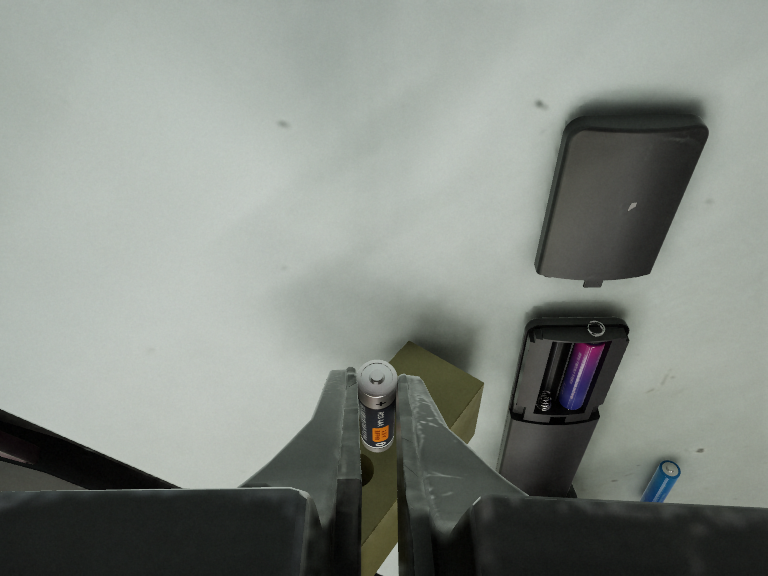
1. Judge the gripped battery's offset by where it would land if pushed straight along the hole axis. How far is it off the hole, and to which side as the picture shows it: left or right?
7.9 mm to the right
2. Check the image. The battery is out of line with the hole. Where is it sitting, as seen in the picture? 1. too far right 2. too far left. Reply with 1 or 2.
1
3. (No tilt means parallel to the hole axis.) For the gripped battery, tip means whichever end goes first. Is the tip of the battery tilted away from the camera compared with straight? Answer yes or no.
yes
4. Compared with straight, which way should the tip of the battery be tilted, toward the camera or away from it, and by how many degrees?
Toward the camera, 11°
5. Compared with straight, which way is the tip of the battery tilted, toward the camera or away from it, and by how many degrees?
Away from the camera, 11°
